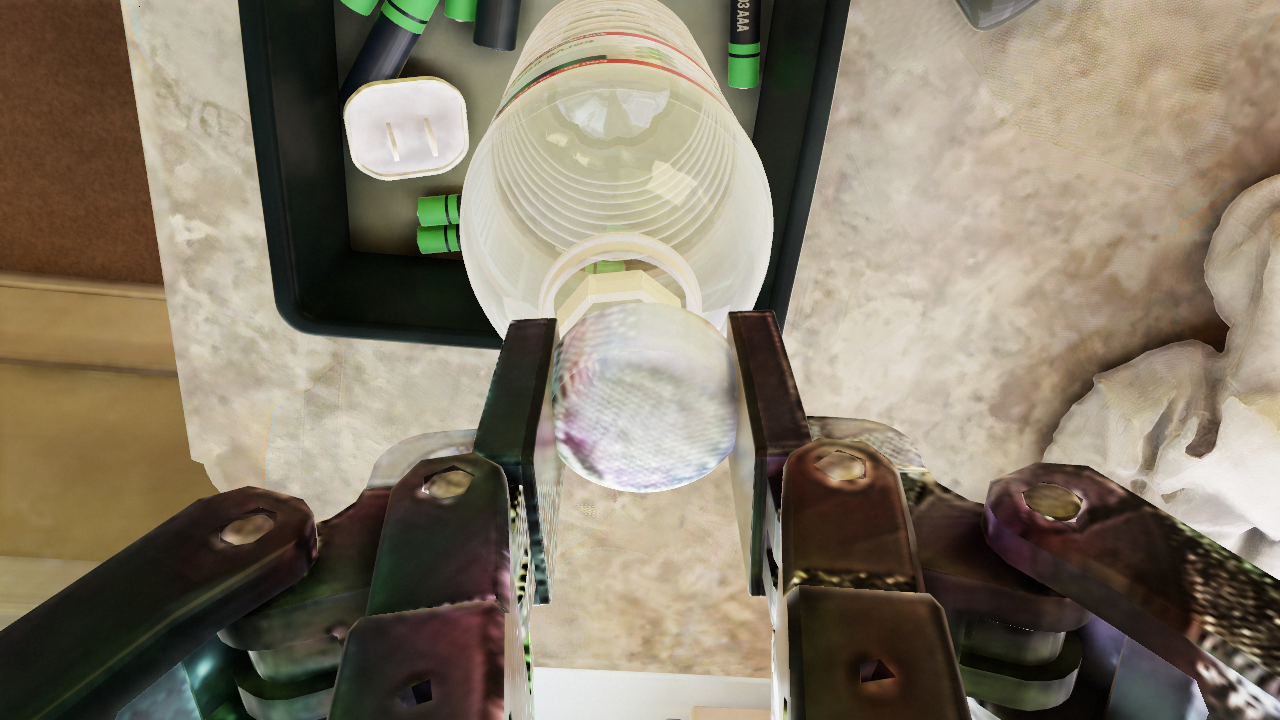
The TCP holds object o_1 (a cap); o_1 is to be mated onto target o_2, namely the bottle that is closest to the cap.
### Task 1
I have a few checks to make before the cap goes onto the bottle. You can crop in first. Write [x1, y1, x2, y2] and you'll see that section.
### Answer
[400, 120, 790, 510]
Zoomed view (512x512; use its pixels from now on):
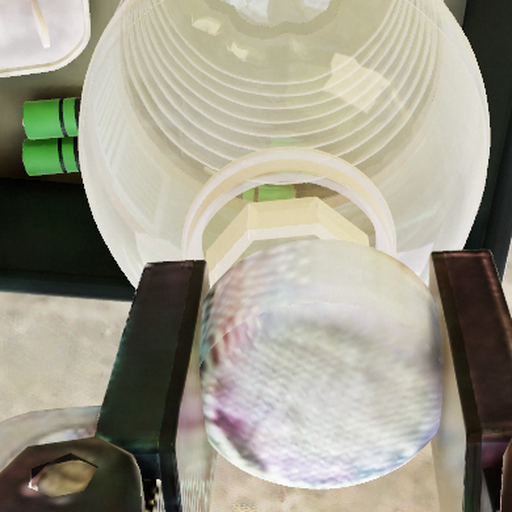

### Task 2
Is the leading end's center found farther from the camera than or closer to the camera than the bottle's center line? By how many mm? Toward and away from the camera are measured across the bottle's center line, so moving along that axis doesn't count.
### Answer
3.4 mm closer

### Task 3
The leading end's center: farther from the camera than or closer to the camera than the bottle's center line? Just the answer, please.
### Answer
closer

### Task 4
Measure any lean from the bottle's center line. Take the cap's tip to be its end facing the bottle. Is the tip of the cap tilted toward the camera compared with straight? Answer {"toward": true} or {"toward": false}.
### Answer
{"toward": true}

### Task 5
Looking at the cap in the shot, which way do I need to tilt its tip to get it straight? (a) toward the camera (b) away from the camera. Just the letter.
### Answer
b

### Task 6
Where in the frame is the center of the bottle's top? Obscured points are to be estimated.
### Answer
[291, 302]

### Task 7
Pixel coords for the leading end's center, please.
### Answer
[318, 338]

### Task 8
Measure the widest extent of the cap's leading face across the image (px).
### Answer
249

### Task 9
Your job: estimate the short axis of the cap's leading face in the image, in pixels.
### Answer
189

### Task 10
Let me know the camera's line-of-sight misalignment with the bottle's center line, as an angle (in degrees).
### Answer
28.8

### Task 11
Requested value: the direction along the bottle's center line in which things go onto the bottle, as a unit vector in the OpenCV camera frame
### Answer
[-0.04, -0.49, 0.87]

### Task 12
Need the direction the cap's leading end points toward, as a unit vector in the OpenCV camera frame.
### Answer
[-0.01, -0.63, 0.78]

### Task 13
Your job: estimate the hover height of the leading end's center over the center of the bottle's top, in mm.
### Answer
14.7

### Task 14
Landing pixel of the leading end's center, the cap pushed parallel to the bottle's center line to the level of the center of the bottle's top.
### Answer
[314, 276]

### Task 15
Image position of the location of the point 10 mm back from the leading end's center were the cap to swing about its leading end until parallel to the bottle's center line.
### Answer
[322, 389]
